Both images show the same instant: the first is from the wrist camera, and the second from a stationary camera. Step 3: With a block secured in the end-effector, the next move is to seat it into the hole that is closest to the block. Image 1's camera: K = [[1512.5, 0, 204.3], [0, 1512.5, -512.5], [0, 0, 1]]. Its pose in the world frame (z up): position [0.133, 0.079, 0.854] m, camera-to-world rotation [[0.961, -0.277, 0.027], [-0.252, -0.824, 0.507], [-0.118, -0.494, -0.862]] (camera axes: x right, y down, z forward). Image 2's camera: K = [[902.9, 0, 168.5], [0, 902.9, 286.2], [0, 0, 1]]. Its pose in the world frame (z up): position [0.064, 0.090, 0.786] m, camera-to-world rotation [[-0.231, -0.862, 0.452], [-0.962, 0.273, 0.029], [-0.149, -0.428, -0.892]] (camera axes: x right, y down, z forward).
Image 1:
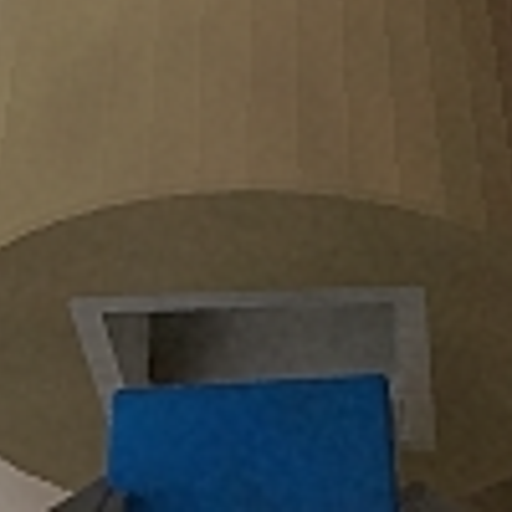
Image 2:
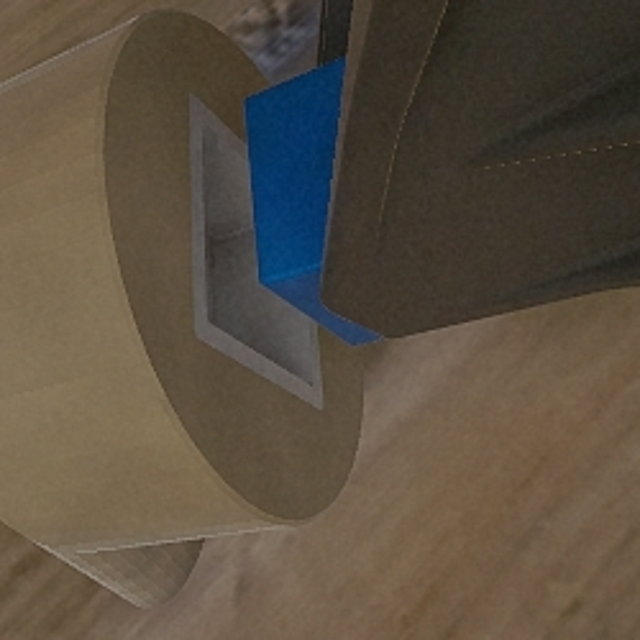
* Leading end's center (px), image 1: (264, 443)
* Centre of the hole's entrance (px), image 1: (261, 378)
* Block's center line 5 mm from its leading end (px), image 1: (266, 502)
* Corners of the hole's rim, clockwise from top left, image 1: (100, 312), (395, 302), (408, 439), (142, 446)
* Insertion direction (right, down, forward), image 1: [0.03, -0.57, 0.82]
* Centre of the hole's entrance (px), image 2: (259, 258)
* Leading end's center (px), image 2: (297, 227)
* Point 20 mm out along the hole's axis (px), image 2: (404, 215)
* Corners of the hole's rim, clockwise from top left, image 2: (201, 119), (299, 210), (314, 387), (206, 321)
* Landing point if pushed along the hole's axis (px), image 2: (246, 243)
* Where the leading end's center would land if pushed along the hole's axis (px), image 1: (264, 361)
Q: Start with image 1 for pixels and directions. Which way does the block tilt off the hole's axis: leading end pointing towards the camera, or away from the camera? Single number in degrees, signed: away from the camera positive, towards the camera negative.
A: 0
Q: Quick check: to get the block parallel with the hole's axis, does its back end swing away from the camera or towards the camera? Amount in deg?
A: 0 degrees
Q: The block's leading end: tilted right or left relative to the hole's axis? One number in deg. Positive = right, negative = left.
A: -1
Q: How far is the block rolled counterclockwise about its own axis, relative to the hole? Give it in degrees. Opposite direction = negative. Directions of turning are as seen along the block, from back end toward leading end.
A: 2
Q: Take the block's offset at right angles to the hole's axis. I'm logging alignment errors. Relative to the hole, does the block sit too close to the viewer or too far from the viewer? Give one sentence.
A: It sits too close to the viewer.
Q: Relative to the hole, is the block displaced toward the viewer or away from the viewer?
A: Toward the viewer
